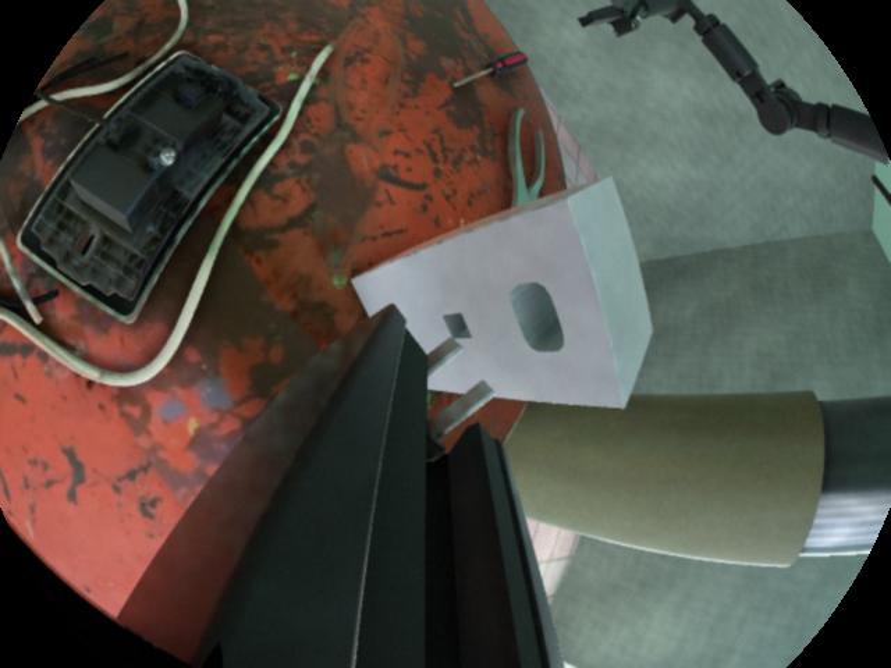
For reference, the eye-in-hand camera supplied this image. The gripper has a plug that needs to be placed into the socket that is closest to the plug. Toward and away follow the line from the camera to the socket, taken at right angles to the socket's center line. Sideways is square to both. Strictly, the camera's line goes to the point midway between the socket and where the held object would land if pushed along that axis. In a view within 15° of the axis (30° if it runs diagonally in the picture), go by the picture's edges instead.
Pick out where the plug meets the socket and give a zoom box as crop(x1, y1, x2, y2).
crop(390, 160, 690, 460)
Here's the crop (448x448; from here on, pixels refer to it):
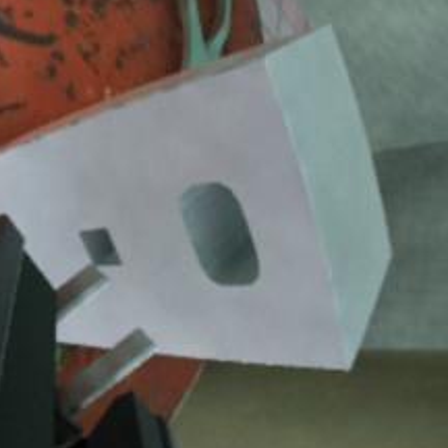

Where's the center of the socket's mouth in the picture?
x=219, y=236

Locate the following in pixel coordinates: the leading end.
x=125, y=305

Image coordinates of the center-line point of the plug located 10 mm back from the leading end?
x=70, y=349

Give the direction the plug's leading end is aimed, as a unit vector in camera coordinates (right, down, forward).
[0.79, -0.61, 0.06]

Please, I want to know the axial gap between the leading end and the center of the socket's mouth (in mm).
32.9 mm

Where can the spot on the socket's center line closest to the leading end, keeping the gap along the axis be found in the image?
x=121, y=339

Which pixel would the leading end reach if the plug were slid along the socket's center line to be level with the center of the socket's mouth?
x=227, y=205

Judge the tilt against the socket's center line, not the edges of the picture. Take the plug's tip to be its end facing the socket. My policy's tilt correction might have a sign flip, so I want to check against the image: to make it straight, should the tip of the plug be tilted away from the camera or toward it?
The tip should be tilted away from the camera.

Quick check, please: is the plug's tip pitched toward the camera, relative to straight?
Yes

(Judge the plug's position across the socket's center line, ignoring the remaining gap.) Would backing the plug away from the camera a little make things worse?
No

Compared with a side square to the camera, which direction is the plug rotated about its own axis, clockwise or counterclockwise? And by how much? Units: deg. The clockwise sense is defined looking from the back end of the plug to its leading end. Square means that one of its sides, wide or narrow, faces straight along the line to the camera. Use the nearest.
Clockwise, 30 degrees
